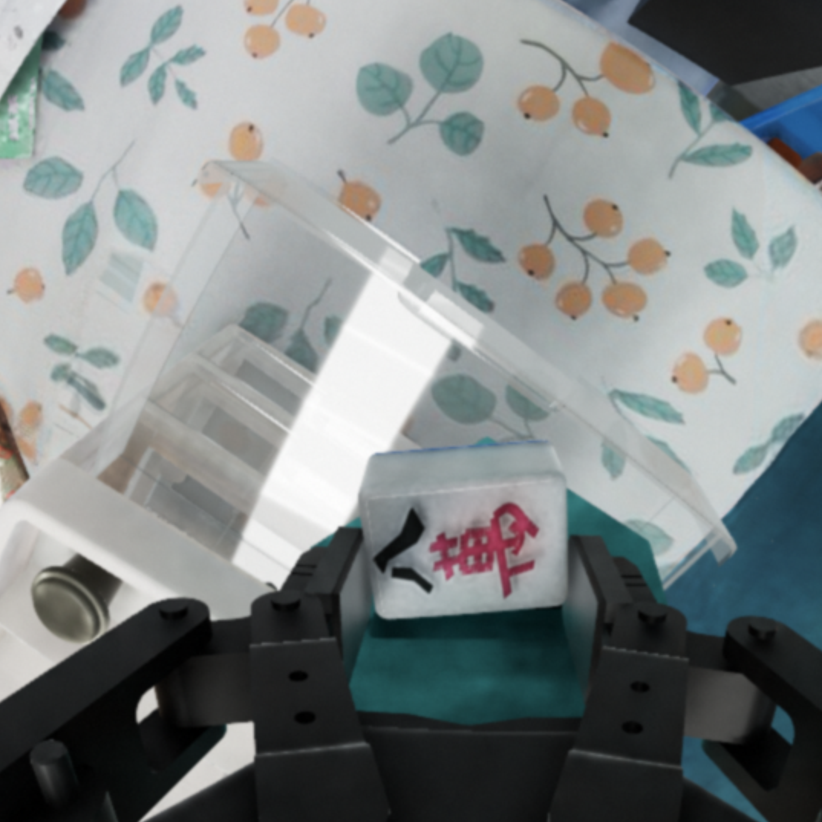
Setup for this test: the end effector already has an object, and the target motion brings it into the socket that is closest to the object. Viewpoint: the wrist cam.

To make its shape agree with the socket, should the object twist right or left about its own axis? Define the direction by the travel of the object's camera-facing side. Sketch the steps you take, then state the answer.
Across its leading end, its midline runs from (381, 597) to (560, 583)
Matched to the socket, that would run from (382, 592) to (561, 588)
So it's rolled about 5° right
Answer: left

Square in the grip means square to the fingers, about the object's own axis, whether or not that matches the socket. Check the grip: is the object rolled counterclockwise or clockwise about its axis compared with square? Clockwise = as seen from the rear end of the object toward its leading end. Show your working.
Across its leading end, its midline runs from (381, 597) to (560, 583)
Square in the fingers, that would run from (381, 595) to (561, 585)
So it's rolled about 2° counterclockwise
Answer: counterclockwise

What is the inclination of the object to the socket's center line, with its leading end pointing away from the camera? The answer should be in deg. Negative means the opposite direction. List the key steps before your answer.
If it were straight, the object would be seen about 54° from end-on
It's seen about 57° from end-on
Its rear end leans 57 - 54 = 3° away from the camera, so its leading end points toward the camera
Answer: -3

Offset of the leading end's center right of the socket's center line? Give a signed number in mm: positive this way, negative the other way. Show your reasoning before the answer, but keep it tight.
Leading end at (471, 591), socket at (471, 605)
Gap along the axis ≈ 7.8 mm
Pushed straight in, it lands at (472, 616)
Its miss has a component of 0.7 px right
Scale that way ≈ 4.07 px/mm
Offset = 0.7 / 4.07 = 0.2 mm
Answer: 0.2

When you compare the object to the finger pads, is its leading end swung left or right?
right

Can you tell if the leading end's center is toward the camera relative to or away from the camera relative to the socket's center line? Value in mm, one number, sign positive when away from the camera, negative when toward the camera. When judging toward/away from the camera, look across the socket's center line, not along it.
-4.8

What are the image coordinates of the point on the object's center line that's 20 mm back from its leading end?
(464, 516)

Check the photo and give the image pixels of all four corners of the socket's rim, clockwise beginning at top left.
(384, 575), (565, 573), (571, 637), (366, 638)

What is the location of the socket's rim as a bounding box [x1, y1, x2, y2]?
[366, 573, 571, 638]

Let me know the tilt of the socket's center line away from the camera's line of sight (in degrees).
53°

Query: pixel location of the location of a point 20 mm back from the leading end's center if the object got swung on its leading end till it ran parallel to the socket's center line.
(466, 518)

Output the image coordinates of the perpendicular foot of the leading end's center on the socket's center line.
(469, 579)

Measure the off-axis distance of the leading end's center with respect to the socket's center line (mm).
4.8 mm
